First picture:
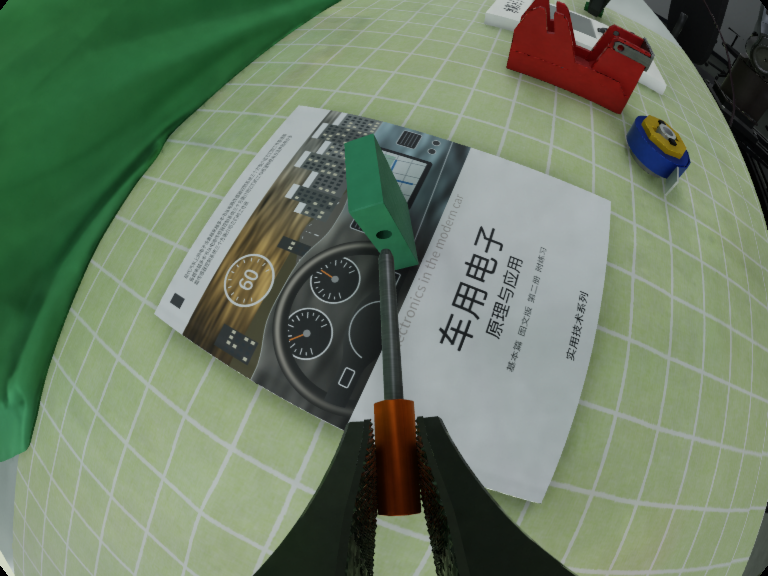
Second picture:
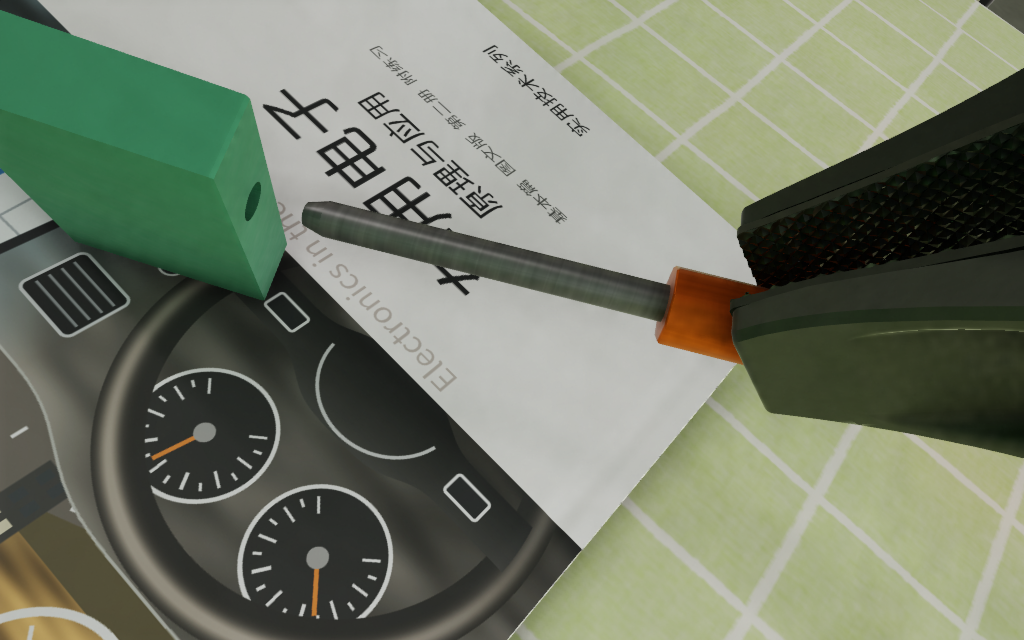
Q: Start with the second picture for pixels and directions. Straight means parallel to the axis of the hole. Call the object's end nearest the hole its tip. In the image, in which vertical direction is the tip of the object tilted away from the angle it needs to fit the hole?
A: Down
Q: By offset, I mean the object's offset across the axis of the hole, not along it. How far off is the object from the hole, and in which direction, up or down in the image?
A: 0.8 mm up
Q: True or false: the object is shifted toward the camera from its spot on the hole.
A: True
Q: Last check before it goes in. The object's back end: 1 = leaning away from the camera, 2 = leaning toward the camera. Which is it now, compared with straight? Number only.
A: 2
